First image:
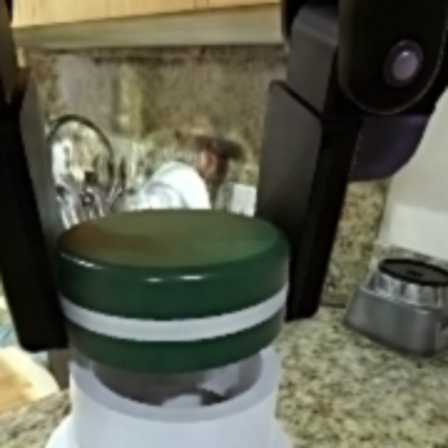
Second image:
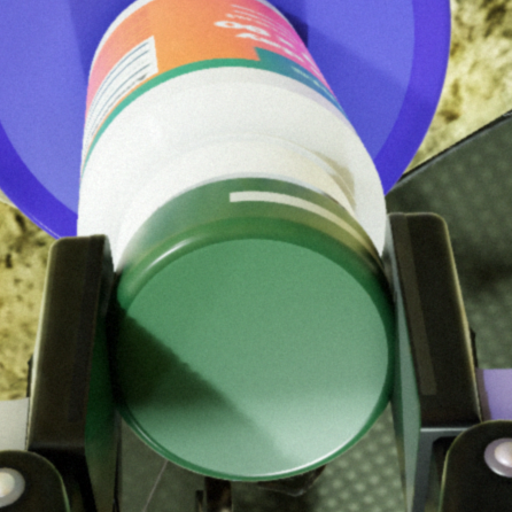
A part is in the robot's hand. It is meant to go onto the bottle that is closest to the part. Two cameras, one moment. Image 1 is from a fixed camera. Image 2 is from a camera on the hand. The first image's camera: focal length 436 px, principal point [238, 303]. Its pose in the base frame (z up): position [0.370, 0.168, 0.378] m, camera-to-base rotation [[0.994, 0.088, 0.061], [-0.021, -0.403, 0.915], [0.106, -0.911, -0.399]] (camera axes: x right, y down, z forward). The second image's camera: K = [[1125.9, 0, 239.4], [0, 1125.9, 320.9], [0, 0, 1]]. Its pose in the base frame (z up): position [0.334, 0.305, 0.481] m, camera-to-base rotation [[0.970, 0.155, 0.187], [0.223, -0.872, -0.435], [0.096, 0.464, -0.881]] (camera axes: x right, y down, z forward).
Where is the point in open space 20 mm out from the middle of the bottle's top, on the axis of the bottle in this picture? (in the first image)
[185, 250]

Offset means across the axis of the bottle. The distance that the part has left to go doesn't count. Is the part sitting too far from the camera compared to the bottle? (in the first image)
Yes

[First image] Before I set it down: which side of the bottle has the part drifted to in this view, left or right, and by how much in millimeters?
Left, 0.7 millimeters

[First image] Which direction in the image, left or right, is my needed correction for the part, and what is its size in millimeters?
Right, 0.7 mm

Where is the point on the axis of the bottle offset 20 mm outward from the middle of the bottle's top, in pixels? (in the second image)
[263, 364]

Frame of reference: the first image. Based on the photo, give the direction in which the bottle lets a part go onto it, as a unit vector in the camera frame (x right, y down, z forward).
[-0.11, 0.91, 0.40]

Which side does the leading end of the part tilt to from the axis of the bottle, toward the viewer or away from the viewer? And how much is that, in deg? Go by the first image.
1° away

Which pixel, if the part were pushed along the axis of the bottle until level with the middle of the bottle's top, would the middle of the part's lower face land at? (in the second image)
[244, 284]

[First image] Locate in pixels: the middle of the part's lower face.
[177, 313]

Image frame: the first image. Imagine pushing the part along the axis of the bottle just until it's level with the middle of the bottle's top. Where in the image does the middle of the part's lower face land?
[175, 350]

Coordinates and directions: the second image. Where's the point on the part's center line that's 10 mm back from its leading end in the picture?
[251, 343]

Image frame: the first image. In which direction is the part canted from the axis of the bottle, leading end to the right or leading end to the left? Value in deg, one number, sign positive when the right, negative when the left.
+5

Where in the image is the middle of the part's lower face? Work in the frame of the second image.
[250, 308]

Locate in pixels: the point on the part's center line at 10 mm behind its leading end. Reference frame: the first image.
[175, 260]

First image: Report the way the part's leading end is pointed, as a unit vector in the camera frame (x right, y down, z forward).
[-0.02, 0.91, 0.42]

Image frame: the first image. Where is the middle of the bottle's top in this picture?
[179, 355]

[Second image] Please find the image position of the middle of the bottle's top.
[247, 295]
